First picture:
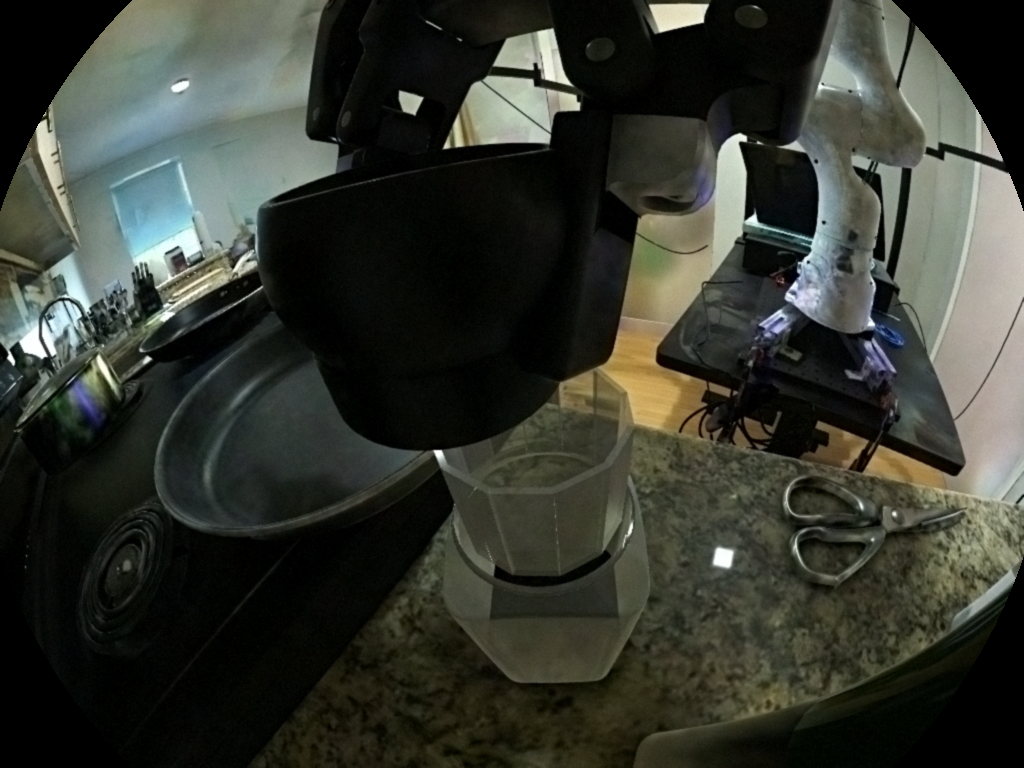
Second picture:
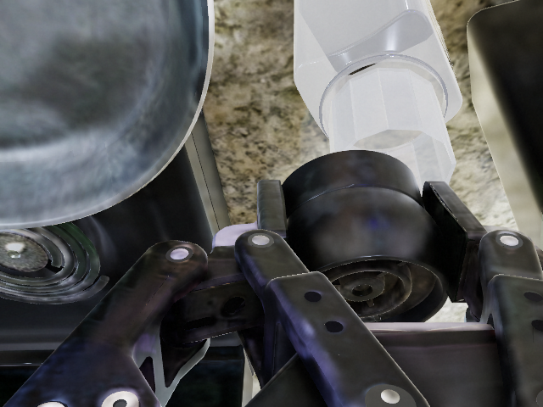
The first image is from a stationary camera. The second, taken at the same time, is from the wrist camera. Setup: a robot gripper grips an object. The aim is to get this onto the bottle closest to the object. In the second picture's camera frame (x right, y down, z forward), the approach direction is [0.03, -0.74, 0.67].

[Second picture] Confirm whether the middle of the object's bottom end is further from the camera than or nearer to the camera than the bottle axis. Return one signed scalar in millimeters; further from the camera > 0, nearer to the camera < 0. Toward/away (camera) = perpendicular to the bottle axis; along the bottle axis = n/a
0

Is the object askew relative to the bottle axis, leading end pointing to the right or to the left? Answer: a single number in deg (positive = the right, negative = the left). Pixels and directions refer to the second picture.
-4.2

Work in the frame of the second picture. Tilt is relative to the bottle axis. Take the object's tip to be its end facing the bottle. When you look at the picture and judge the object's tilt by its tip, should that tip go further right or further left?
The tip should go further right.

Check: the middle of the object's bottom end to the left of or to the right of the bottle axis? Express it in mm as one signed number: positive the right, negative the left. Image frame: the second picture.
-16

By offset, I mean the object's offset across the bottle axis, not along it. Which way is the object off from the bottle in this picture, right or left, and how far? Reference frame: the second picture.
Left, 16 mm

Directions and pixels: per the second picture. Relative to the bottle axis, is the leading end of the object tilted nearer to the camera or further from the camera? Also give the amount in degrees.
Nearer, 2.3°

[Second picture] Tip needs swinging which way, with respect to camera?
Away from the camera.
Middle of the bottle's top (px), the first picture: (529, 411)
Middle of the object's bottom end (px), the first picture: (446, 361)
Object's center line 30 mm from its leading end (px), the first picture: (417, 214)
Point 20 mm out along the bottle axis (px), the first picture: (516, 321)
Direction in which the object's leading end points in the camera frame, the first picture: [0.08, 0.77, 0.64]
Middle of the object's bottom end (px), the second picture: (346, 200)
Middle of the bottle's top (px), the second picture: (392, 172)
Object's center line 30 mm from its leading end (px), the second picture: (360, 277)
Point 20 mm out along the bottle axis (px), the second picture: (399, 216)
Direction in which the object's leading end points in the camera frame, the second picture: [-0.05, -0.76, 0.65]
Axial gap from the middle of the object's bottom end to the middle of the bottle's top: 10 mm
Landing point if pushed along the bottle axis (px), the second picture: (344, 179)
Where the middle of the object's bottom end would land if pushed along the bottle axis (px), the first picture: (457, 401)

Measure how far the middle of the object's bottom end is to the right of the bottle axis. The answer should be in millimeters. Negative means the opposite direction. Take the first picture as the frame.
-14

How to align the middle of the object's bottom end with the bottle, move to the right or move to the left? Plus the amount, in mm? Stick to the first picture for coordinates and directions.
Right, 14 mm

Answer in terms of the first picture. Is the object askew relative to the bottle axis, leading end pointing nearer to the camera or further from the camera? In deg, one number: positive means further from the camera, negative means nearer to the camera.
+4.3
